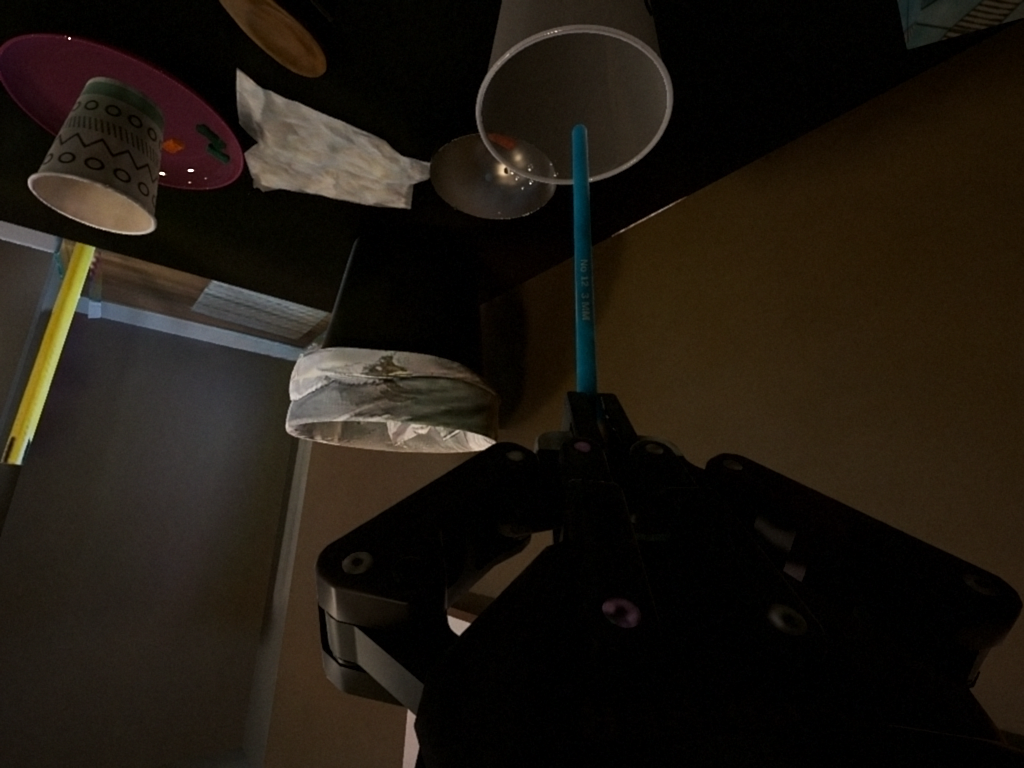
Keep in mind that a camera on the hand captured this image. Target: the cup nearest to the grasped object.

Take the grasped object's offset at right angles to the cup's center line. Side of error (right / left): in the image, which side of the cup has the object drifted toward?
Right
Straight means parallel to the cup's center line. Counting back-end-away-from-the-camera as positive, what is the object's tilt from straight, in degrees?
-12 degrees
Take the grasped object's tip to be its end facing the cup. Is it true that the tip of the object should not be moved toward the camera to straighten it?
No
